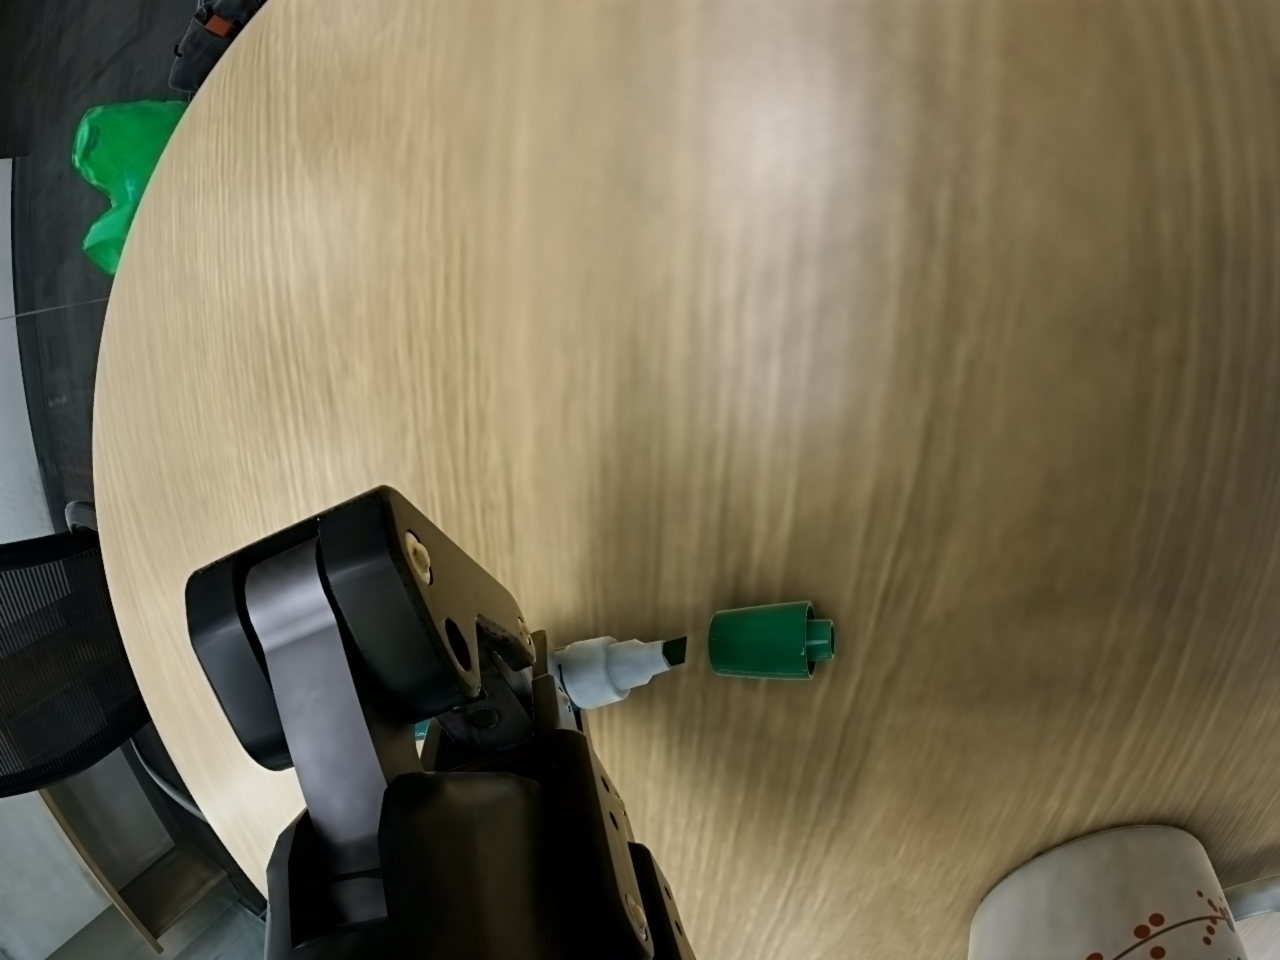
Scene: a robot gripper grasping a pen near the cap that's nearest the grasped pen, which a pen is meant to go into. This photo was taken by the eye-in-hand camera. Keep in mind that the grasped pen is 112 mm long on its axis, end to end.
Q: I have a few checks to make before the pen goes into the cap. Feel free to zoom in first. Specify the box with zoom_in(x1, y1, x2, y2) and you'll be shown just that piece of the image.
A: zoom_in(550, 560, 740, 750)
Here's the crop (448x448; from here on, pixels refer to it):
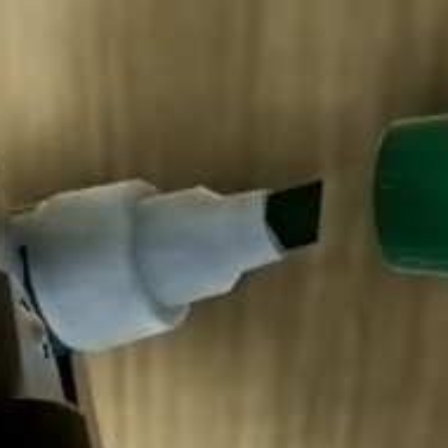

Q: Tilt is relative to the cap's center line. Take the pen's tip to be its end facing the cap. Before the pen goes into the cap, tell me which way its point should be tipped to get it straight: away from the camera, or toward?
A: Toward

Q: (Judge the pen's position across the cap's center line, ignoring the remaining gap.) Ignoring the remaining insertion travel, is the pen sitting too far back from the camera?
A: No.

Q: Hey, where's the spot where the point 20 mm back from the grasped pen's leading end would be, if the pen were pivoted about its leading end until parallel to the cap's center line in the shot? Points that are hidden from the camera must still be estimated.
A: (147, 200)

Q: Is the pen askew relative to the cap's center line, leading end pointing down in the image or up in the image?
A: up

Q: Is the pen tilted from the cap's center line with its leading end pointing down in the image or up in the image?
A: up

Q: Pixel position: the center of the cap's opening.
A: (395, 196)

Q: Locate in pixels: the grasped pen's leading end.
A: (327, 201)

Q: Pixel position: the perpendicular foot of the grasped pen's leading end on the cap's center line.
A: (355, 196)

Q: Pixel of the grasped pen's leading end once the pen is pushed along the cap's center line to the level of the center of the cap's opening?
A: (369, 200)

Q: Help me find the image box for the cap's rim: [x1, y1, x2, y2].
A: [375, 131, 413, 260]

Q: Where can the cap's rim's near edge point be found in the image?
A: (374, 196)

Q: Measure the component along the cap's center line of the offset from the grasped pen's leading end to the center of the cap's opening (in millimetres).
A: 4

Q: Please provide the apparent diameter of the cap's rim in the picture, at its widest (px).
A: 129

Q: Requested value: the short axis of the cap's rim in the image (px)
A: 39
